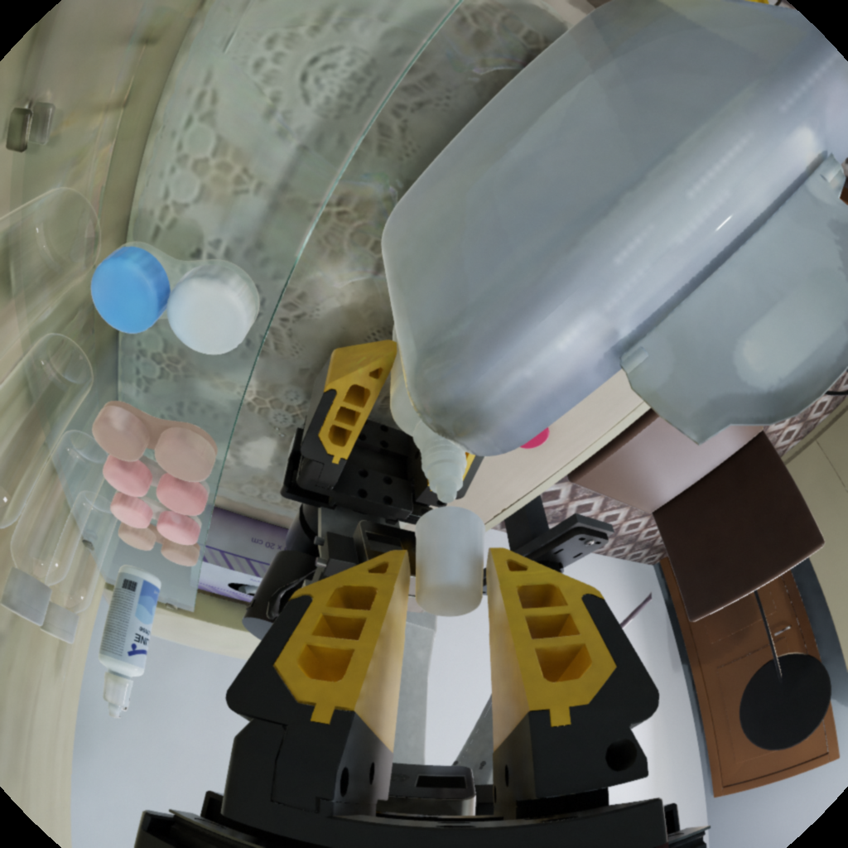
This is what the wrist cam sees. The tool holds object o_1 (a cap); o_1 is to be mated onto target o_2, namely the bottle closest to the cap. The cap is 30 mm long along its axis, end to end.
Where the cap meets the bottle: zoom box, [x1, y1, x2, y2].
[340, 450, 520, 630]
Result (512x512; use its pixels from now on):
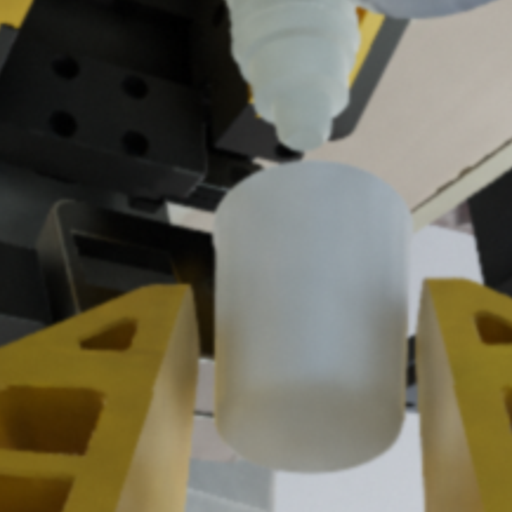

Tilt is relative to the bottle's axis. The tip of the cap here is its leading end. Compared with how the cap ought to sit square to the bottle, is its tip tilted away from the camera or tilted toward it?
Away from the camera

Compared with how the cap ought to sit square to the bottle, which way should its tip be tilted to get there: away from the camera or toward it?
Toward it

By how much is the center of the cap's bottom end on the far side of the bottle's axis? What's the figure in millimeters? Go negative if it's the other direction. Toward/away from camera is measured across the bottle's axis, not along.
1

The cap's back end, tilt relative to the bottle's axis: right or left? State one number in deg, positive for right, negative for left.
-5

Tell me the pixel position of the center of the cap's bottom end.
[313, 229]

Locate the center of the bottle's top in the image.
[305, 141]

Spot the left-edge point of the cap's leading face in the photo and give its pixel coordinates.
[214, 232]

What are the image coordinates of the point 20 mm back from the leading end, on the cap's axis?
[310, 357]

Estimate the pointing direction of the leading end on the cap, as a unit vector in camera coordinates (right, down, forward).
[0.06, -0.52, 0.85]

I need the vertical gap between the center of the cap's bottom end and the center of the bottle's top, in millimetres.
13

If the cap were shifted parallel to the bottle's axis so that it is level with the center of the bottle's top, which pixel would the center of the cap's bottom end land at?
[304, 143]
